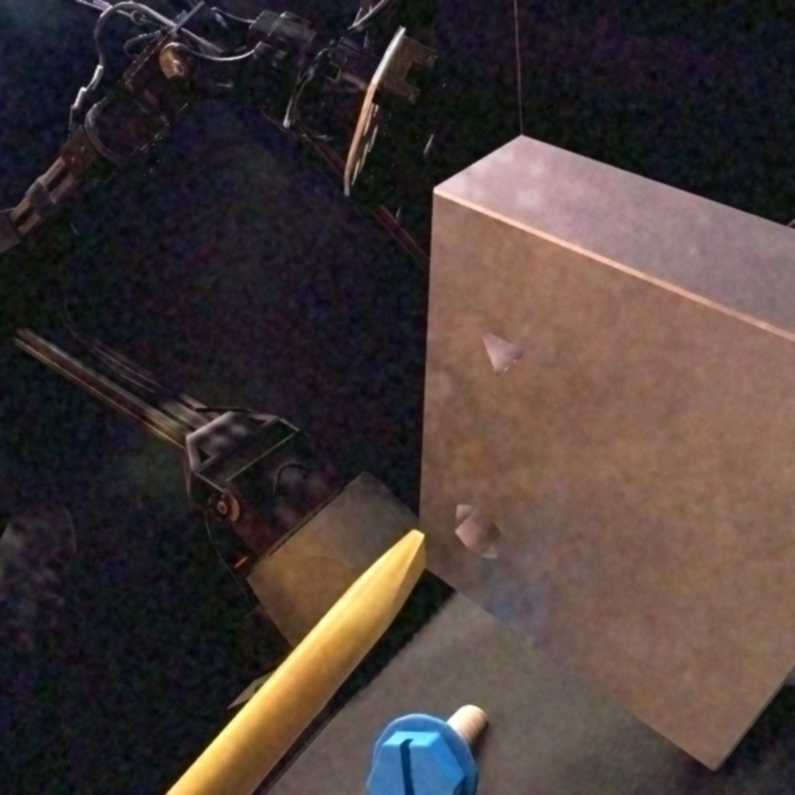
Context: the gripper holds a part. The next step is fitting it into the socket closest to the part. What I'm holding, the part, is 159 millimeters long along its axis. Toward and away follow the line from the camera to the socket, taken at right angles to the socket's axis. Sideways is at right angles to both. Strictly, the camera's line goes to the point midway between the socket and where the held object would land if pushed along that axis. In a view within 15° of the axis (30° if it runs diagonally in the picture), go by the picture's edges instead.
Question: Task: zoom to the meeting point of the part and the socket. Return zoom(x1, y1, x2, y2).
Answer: zoom(260, 440, 530, 710)
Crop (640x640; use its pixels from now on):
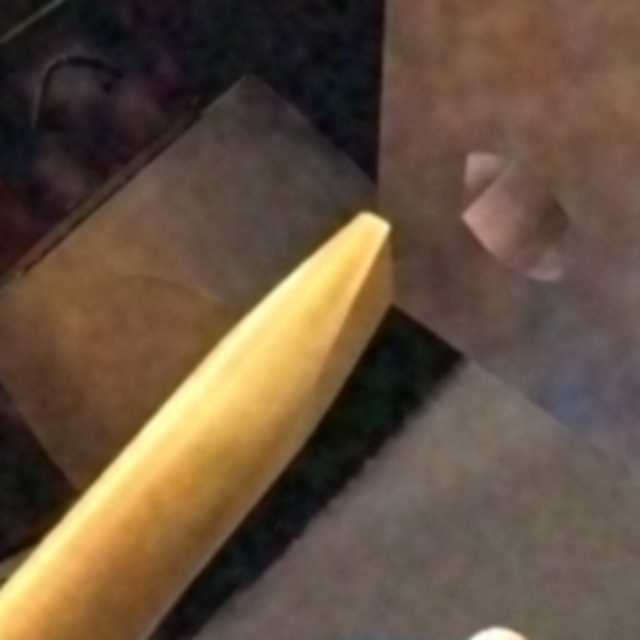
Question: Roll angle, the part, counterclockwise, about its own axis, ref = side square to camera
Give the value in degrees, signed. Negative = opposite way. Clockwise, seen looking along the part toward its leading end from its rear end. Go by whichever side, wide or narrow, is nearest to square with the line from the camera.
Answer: +22.0
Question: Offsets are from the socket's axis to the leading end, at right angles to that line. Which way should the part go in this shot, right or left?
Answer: It should go right.
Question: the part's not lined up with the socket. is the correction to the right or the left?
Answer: to the right
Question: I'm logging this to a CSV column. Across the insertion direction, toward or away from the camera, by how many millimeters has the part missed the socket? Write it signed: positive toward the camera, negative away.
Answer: -3.8
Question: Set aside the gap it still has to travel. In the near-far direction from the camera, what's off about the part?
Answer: It's too far from the camera.
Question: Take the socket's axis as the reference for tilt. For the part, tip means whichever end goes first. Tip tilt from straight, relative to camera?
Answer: 3.7° toward the camera.
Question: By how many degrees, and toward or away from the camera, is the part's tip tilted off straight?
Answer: 3.7 degrees, toward the camera.
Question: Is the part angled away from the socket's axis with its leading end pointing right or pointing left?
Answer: Left
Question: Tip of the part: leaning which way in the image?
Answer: Left
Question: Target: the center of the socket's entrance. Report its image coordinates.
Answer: (514, 217)
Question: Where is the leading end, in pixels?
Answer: (381, 252)
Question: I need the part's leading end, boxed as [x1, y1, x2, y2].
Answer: [363, 206, 398, 297]
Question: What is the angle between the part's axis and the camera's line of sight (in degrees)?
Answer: 66.0°
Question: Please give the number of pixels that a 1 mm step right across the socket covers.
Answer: 10.9
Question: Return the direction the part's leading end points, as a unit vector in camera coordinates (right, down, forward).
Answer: [0.61, -0.60, 0.51]
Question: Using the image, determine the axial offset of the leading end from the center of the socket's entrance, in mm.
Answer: 10.5 mm
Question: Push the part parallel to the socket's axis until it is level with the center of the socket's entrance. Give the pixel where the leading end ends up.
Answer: (449, 183)
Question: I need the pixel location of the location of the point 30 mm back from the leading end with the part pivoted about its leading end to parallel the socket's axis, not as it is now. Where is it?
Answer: (156, 480)
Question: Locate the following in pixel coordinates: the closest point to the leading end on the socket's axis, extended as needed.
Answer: (446, 289)
